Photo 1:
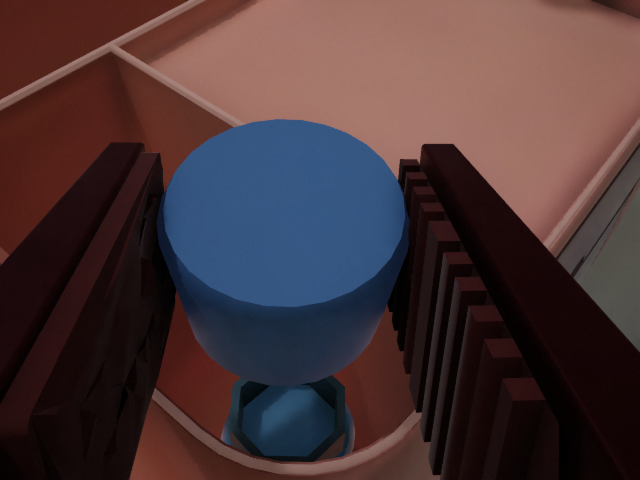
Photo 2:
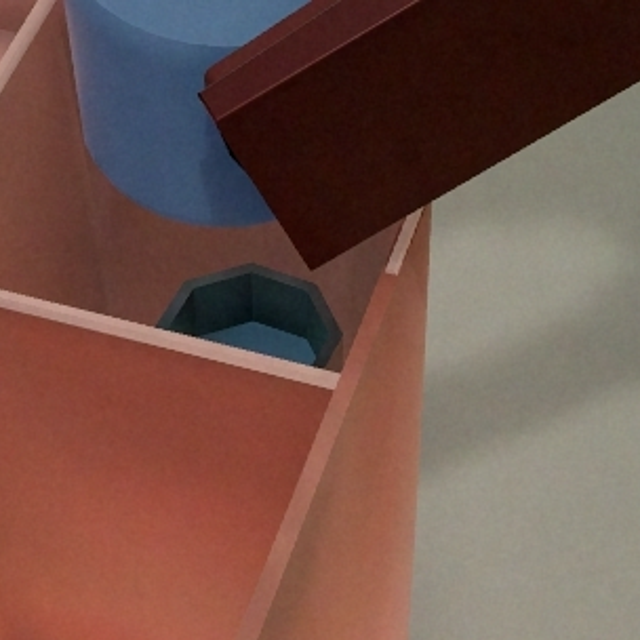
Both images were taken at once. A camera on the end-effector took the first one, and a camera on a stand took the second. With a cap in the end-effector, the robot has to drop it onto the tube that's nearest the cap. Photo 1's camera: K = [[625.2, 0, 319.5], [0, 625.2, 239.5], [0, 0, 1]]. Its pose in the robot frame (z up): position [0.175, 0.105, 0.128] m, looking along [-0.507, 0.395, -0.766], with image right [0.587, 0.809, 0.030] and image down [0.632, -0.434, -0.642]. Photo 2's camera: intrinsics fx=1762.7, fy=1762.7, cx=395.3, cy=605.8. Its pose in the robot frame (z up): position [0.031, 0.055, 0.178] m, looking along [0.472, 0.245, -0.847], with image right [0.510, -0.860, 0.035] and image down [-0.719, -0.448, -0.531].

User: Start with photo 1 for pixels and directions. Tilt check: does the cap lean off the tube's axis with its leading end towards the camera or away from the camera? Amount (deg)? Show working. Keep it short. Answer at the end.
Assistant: If it were straight, the cap would be seen about 34° from end-on
It's seen about 30° from end-on
Its top leans 34 - 30 = 4° towards the camera, so its leading end points away from the camera
Answer: away, 4 degrees
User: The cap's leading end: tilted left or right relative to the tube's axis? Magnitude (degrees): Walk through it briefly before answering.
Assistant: Leading end at (285, 301)
20 mm back along its center line: (285, 208)
If it were straight, that would be at (282, 199)
The difference has a component of 2.5 px right
At about 9.1 px/mm, that's 2.5 / 9.1 = 0.3 mm
Its top leans asin(0.3 / 20) = 1° that way, so its leading end points left
Answer: left, 1 degree
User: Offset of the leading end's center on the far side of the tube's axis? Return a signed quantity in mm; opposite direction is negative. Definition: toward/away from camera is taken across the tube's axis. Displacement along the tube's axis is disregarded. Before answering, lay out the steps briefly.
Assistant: Photo 1: leading end at (285, 301), tube at (288, 407)
Photo 2: leading end at (220, 139), tube at (248, 331)
Let g be the gap along the axis, d the offset away from photo 1's camera, and s the offset to the right in photo 1
s ≈ -0.1 mm
In photo 1 it looks 13.8 mm out along the axis: 0.42 g + 0.91 d = 13.8
In photo 2 it looks 18.3 mm out along the axis: 0.66 g - 0.28 d + 0.7 s = 18.3
Solving: g = 28.7 mm, d = 1.9 mm
Answer: +1.9
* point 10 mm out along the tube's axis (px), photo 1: (287, 379)
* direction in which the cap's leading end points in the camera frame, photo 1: [-0.05, 0.59, 0.81]
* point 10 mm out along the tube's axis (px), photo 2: (244, 269)
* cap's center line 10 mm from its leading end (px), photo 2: (221, 54)
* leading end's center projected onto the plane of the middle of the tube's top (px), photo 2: (233, 337)
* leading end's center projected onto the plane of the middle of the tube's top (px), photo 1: (287, 397)
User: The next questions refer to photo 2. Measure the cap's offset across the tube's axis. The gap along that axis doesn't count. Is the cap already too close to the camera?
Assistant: Yes
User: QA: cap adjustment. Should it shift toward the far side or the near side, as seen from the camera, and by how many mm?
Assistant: Far side, 0.8 mm
